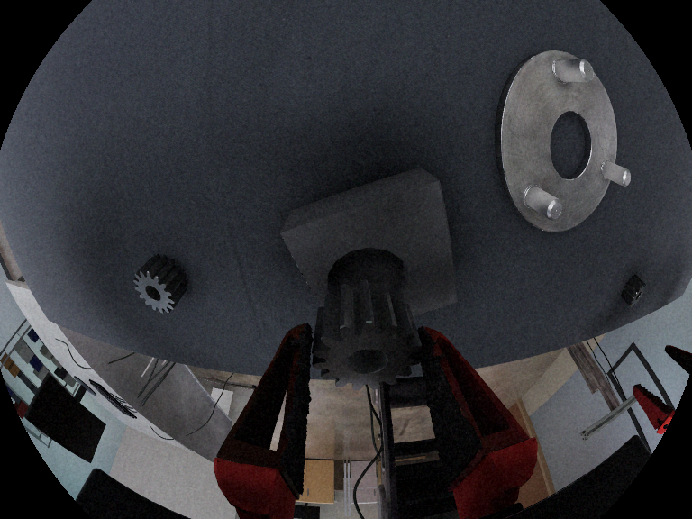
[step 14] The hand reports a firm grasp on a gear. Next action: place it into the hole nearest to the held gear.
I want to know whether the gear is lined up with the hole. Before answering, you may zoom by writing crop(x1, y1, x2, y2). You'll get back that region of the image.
crop(250, 190, 480, 420)
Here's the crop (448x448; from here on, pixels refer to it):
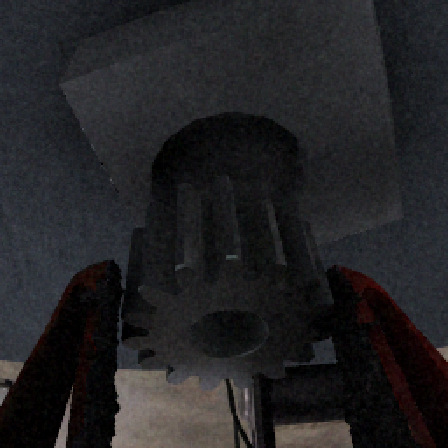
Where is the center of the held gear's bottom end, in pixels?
[221, 250]
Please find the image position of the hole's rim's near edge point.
[223, 112]
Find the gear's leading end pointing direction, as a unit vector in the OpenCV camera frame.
[0.00, -0.47, 0.88]
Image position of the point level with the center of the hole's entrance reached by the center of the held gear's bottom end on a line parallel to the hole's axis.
[214, 173]
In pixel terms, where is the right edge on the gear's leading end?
[311, 239]
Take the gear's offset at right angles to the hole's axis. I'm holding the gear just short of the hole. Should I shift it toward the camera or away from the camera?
I should shift it away from the camera.
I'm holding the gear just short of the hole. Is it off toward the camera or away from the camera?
It's off toward the camera.
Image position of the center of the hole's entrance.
[230, 182]
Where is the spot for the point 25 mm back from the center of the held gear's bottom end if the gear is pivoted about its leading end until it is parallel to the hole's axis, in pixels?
[229, 339]
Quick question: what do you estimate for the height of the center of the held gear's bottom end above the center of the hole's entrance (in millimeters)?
31 mm
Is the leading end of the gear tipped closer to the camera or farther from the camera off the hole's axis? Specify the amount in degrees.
farther, 3.6 degrees
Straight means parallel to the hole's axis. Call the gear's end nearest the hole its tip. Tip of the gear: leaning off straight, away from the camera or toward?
Away
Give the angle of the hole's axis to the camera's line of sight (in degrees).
37.9 degrees
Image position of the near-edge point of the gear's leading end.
[212, 174]
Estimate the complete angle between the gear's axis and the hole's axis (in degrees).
3.6 degrees
